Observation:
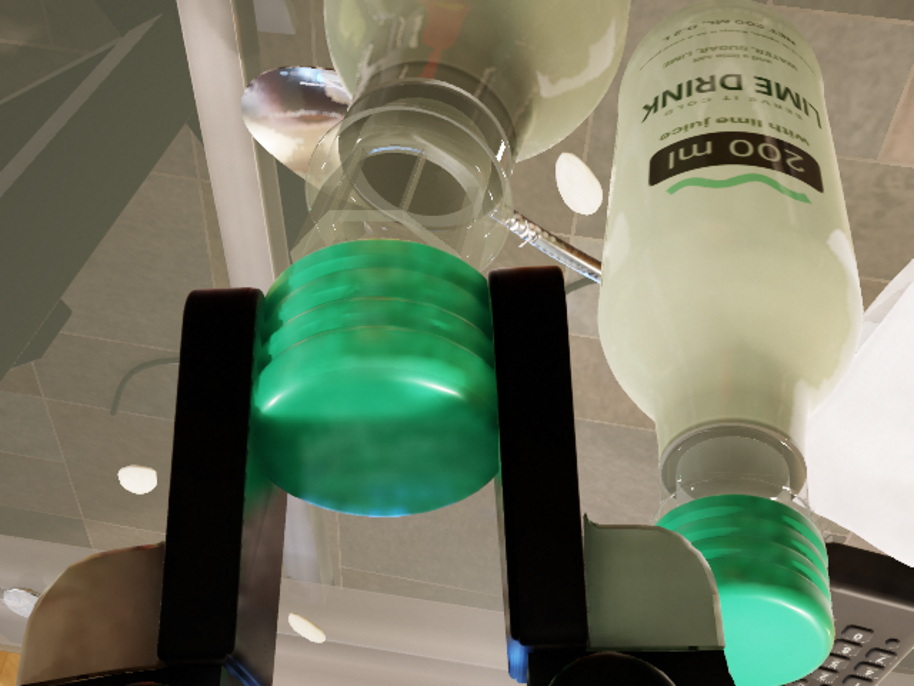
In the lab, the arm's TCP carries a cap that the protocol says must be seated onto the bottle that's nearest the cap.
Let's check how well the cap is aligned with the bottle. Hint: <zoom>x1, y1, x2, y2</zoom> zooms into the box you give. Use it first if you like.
<zoom>190, 70, 610, 490</zoom>
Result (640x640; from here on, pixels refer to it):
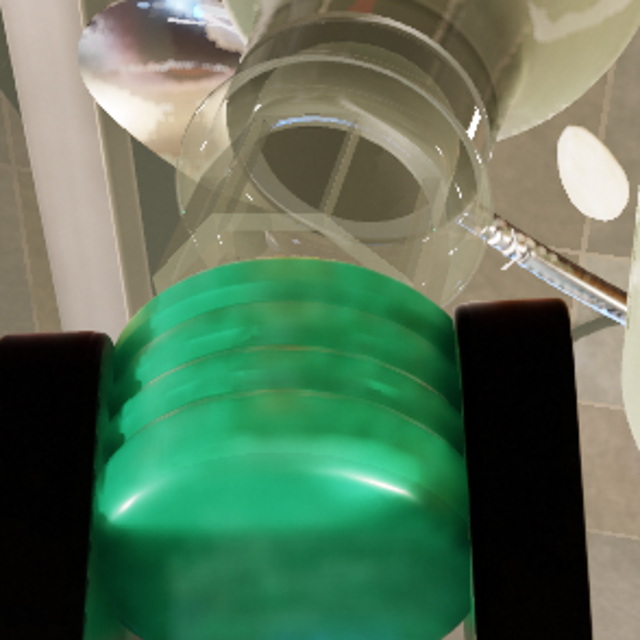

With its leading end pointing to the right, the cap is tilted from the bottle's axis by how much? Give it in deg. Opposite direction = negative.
-12.1

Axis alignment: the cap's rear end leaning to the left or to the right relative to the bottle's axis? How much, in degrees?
12.1° right
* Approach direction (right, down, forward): [0.17, -0.66, 0.73]
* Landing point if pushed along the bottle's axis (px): (315, 327)

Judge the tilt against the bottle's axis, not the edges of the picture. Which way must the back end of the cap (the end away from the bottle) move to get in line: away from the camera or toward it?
Toward it
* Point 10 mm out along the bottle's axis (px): (256, 414)
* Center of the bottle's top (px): (289, 323)
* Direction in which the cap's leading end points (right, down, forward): [-0.02, -0.76, 0.65]
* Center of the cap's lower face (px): (296, 384)
